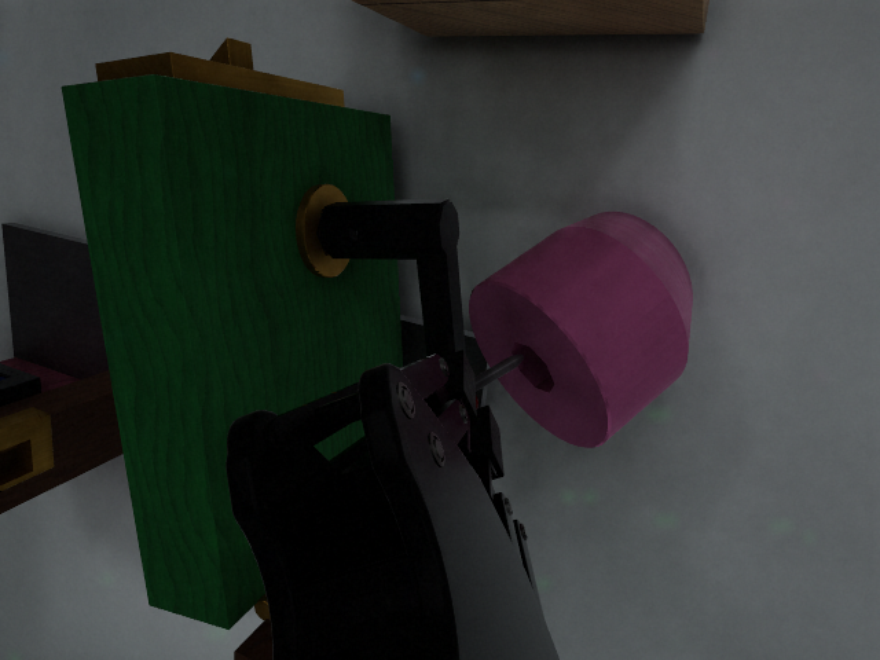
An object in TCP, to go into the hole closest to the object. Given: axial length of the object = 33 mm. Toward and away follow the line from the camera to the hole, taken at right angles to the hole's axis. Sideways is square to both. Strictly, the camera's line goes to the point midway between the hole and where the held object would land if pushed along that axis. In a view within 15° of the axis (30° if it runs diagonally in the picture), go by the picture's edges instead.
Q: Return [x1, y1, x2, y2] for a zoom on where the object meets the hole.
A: [440, 250, 610, 420]
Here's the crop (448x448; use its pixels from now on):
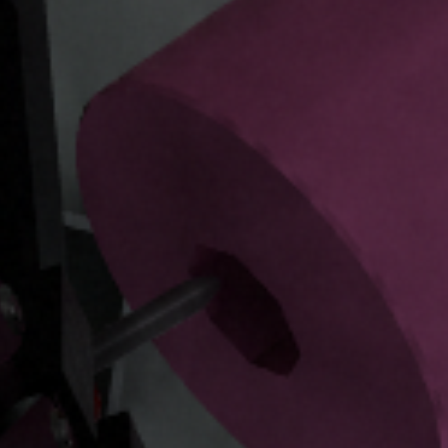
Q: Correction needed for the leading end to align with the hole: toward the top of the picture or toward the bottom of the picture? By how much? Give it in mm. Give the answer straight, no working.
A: Down, 3.9 mm
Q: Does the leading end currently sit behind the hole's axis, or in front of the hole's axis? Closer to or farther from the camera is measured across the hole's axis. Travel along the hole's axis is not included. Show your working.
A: Leading end at (218, 279), hole at (242, 310)
Gap along the axis ≈ 3.3 mm
Pushed straight in, it lands at (243, 261)
Its miss has a component of 30.9 px toward the viewer
Scale that way ≈ 4.06 px/mm
Offset = 30.9 / 4.06 = 7.6 mm
Answer: In front
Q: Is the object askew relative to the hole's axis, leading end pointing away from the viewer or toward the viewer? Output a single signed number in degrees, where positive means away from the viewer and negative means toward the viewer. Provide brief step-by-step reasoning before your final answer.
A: Leading end at (218, 279)
10 mm back along its center line: (135, 330)
If it were straight, that would be at (144, 336)
The difference has a component of 4.7 px away from the viewer
At about 3.59 px/mm, that's 4.7 / 3.59 = 1.3 mm
Its tail end leans asin(1.3 / 10) = 7° that way, so its leading end points toward the viewer
Answer: -7
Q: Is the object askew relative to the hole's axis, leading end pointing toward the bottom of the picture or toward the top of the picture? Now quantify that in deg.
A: Down, 6 deg
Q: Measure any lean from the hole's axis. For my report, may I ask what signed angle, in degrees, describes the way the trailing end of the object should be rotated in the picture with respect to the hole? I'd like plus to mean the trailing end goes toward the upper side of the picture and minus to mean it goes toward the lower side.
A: -6°
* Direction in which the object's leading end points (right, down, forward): [0.85, -0.49, 0.19]
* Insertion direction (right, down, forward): [0.78, -0.54, 0.33]
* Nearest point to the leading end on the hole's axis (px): (219, 329)
